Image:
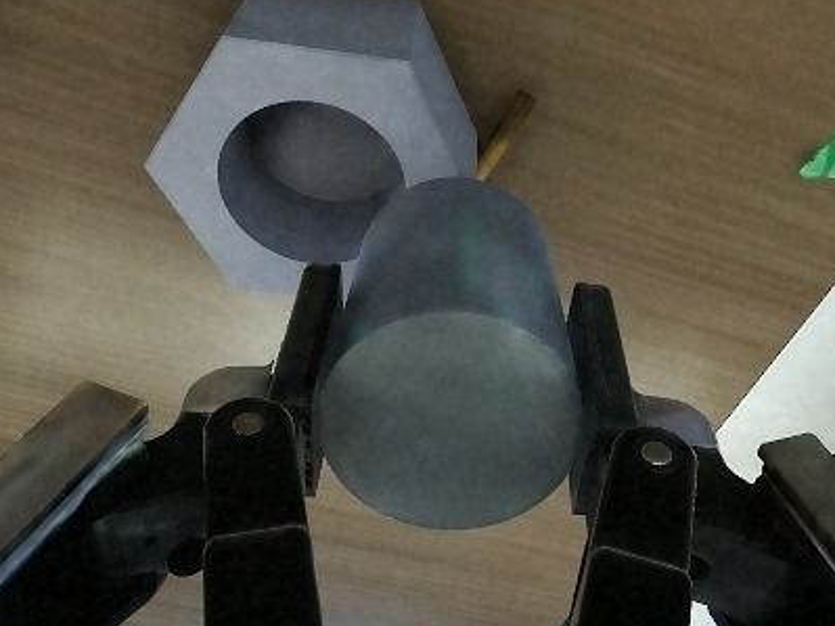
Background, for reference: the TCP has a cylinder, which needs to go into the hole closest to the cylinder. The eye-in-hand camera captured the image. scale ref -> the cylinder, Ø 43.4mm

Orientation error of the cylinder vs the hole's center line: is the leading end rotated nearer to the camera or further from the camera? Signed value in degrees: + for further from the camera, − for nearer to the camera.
11
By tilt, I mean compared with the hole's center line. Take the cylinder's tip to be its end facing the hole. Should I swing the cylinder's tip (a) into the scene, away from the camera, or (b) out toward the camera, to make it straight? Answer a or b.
b
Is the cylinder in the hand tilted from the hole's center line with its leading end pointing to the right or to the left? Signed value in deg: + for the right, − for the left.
2
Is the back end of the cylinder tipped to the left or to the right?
left
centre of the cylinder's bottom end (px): [455, 267]
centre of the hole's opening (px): [312, 188]
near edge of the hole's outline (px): [321, 102]
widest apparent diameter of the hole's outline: 192 px
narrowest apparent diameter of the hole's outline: 158 px
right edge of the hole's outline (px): [404, 204]
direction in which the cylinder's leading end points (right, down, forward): [0.00, -0.47, 0.88]
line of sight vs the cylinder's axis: 25 degrees
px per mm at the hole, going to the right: 4.0
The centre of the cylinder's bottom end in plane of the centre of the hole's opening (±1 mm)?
no
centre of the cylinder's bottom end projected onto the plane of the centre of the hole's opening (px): [458, 199]
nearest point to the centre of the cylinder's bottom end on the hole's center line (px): [292, 255]
